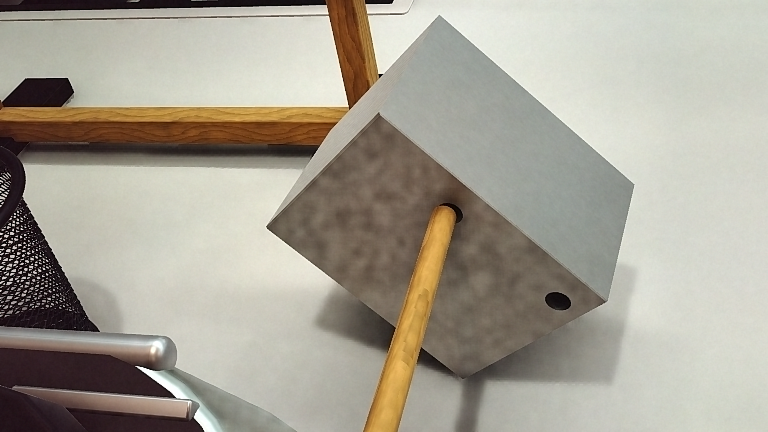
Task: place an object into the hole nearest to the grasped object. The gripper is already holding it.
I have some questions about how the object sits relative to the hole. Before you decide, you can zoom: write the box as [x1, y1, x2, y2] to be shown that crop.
[400, 180, 500, 280]
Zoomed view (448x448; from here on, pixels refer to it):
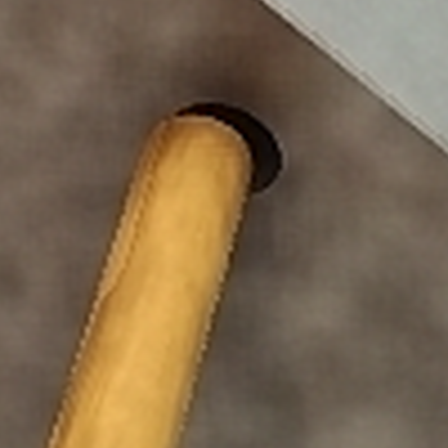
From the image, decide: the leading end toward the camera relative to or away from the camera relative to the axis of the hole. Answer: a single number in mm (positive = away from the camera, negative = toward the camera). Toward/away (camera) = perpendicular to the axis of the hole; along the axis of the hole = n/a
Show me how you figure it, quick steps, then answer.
Leading end at (200, 150), hole at (223, 149)
Gap along the axis ≈ 1.7 mm
Pushed straight in, it lands at (207, 135)
Its miss has a component of 6.9 px toward the camera
Scale that way ≈ 9.76 px/mm
Offset = 6.9 / 9.76 = 0.7 mm
Final answer: -0.7
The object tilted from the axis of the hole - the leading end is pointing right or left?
Left
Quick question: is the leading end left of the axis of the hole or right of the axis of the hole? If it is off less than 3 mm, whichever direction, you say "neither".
neither
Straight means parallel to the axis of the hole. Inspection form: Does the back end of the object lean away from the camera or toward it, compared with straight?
The back end leans 8° toward the camera.
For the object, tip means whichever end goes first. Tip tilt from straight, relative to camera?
8° away from the camera.
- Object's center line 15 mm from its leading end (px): (164, 274)
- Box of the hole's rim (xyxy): [166, 103, 281, 195]
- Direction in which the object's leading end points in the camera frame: [0.23, -0.58, 0.79]
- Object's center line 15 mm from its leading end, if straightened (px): (137, 287)
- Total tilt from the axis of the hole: 10 degrees
